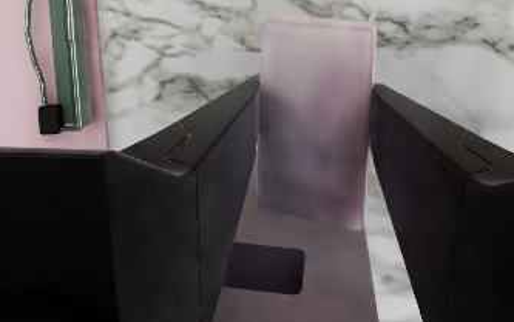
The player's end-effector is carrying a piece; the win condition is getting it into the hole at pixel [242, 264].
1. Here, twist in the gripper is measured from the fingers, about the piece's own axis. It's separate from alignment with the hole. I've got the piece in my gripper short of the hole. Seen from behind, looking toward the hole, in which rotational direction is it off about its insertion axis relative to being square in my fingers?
Clockwise
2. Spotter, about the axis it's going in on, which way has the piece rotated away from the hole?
Clockwise
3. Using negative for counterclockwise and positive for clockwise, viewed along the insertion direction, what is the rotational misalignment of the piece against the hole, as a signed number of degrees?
+9.5°
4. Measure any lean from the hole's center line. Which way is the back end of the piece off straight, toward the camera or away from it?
Toward the camera, by 4.5°.
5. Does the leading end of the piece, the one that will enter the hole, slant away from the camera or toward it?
away
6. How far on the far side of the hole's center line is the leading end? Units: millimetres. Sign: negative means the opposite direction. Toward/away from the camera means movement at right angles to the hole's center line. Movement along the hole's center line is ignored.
7.5
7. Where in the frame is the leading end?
(311, 207)
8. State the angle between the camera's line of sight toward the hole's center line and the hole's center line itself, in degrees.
54.0
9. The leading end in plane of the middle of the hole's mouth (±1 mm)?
no
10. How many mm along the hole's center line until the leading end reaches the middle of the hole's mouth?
11.5 mm
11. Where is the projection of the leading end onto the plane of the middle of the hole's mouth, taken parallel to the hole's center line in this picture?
(309, 247)
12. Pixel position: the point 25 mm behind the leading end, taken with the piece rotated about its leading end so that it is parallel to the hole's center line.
(315, 120)
